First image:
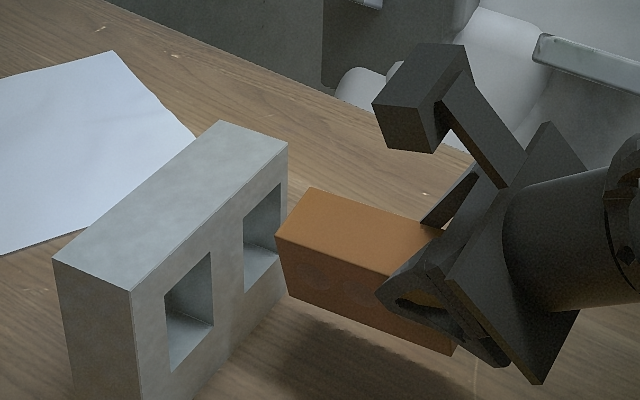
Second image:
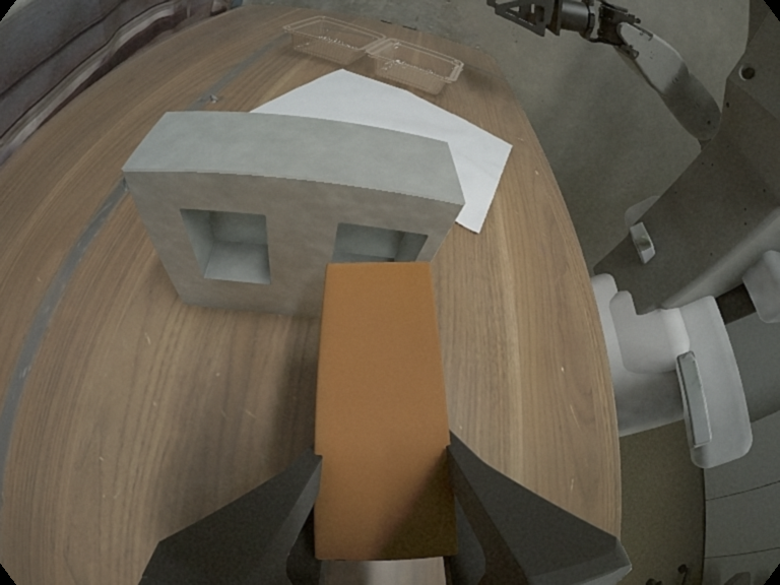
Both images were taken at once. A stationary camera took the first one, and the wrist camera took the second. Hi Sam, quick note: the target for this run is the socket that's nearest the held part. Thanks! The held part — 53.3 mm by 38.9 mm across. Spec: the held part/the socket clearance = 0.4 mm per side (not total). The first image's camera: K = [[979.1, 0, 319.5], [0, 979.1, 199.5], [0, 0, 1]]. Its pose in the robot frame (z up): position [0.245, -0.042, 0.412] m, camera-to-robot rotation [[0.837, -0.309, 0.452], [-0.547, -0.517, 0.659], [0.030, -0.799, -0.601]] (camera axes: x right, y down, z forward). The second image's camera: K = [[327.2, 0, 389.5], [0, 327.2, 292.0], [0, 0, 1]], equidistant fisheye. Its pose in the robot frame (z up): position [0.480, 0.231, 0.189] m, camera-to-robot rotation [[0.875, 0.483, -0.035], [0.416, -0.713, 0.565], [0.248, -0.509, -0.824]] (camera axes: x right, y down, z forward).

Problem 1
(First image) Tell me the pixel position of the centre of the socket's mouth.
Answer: (262, 238)

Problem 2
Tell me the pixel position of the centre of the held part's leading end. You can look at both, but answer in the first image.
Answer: (298, 241)

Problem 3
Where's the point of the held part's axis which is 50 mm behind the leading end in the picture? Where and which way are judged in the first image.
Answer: (379, 269)

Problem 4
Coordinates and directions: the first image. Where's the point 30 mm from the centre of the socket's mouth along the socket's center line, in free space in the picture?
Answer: (308, 255)

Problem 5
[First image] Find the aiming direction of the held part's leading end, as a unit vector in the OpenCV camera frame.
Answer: [-0.87, -0.28, 0.41]

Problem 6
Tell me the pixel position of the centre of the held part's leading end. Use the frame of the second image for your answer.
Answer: (379, 299)

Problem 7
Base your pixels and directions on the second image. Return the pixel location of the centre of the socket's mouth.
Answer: (371, 265)

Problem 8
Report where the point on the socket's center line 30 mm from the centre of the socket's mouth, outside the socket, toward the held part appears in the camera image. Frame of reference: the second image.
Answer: (372, 320)

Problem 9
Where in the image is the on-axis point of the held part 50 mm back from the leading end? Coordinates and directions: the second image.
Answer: (382, 413)

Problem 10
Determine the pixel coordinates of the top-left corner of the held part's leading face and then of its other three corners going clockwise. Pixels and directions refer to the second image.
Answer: (326, 261), (429, 259), (418, 326), (341, 328)

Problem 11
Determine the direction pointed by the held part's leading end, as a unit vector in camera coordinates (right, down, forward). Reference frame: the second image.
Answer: [-0.04, -0.83, 0.56]

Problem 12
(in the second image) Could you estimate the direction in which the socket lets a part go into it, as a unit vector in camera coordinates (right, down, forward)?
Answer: [-0.04, -0.86, 0.52]

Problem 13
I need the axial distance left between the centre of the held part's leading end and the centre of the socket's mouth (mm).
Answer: 22.2 mm

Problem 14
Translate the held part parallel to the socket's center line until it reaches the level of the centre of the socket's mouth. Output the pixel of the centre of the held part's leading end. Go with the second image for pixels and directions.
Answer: (377, 258)

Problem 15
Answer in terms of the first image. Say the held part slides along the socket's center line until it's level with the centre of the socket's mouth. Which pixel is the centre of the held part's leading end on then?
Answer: (264, 228)

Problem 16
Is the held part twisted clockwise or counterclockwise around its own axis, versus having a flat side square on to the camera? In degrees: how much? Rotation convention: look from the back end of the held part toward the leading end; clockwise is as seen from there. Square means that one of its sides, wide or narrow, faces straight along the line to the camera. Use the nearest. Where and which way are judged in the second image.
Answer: Counterclockwise, 0.2°

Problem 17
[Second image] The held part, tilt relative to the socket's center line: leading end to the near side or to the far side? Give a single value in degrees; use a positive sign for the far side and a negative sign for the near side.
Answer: 2.9

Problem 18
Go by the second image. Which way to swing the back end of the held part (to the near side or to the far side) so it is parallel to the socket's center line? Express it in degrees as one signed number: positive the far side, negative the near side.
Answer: 2.9

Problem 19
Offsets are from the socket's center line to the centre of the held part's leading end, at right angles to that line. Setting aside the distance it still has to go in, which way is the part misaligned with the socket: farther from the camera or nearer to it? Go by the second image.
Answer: Nearer

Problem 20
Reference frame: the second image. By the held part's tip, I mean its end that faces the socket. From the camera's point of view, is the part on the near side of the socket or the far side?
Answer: The near side.

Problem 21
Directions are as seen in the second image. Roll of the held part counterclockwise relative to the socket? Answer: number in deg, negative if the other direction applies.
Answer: 13.6

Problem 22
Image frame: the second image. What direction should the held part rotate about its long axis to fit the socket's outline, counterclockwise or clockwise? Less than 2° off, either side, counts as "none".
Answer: Clockwise

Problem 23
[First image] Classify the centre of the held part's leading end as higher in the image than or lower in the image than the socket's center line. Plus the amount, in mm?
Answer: Higher, 5.3 mm
